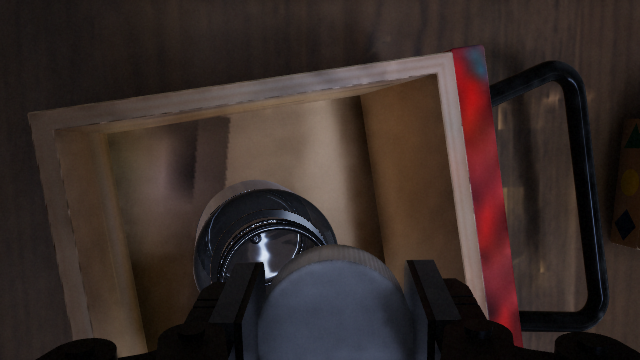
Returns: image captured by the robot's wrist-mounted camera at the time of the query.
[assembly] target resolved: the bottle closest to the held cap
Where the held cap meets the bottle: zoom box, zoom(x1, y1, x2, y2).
zoom(190, 0, 550, 360)
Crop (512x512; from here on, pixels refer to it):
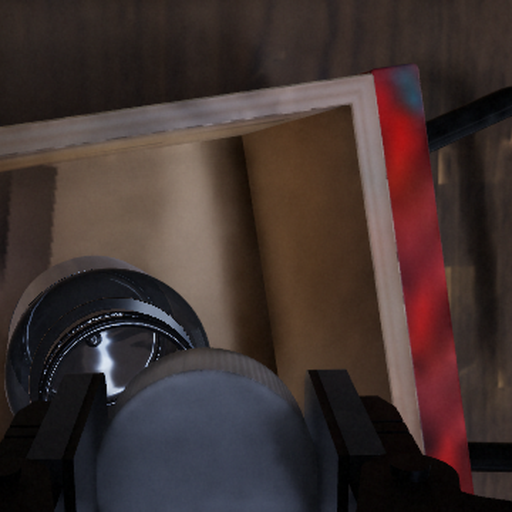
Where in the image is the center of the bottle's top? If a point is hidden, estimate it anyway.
[126, 401]
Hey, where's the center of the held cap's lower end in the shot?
[206, 447]
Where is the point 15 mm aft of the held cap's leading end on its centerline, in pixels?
[206, 474]
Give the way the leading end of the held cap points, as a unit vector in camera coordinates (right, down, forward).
[0.02, -0.09, 1.00]
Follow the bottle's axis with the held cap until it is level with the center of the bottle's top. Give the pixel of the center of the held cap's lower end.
[193, 430]
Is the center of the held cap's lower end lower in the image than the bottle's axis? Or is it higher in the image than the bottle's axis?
Lower
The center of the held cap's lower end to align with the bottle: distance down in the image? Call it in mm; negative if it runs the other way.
-6
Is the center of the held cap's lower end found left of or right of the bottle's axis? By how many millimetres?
Right, 13 mm
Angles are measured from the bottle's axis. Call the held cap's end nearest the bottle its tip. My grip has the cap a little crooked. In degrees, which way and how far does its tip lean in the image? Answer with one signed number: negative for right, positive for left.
-12°
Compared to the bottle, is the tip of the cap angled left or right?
Right.
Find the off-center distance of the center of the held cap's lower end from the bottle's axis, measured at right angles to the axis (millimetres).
14 mm
